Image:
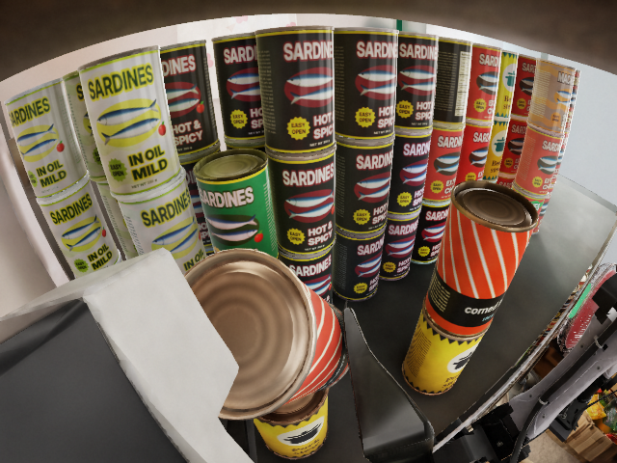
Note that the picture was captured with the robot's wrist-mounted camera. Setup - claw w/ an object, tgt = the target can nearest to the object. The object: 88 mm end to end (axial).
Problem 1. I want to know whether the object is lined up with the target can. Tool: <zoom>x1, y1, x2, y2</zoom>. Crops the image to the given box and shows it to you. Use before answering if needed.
<zoom>110, 70, 490, 450</zoom>
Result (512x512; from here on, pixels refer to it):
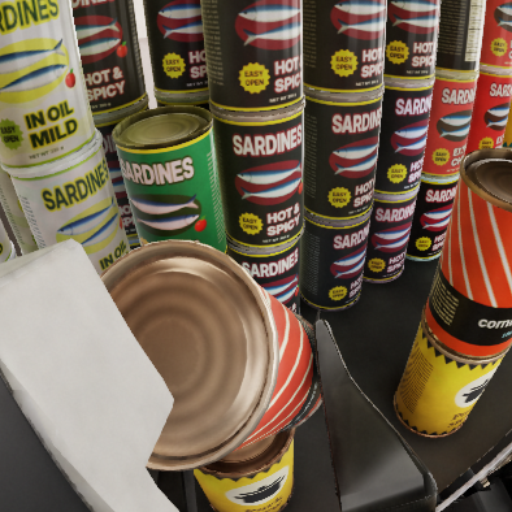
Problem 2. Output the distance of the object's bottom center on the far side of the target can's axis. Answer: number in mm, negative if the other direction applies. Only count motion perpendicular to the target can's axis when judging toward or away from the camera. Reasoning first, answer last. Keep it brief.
Bottom at (265, 370), target can at (232, 419)
Gap along the axis ≈ 19.1 mm
Pushed straight on, it lands at (267, 393)
Its miss has a component of 20.7 px to the far side
Scale that way ≈ 1.93 px/mm
Offset = 20.7 / 1.93 = 10.7 mm
Final answer: 10.7
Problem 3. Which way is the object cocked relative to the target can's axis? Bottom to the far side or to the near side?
far side
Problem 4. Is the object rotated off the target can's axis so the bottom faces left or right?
right
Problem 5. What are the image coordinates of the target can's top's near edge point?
(240, 476)
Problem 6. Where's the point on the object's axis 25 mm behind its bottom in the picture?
(246, 367)
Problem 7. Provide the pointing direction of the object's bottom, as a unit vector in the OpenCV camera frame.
[0.27, 0.38, 0.89]
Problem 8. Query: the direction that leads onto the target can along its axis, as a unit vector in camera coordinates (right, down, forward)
[0.04, 0.82, 0.57]
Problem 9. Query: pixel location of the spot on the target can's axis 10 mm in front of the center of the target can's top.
(230, 408)
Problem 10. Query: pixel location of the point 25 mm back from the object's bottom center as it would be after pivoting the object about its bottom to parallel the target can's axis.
(262, 332)
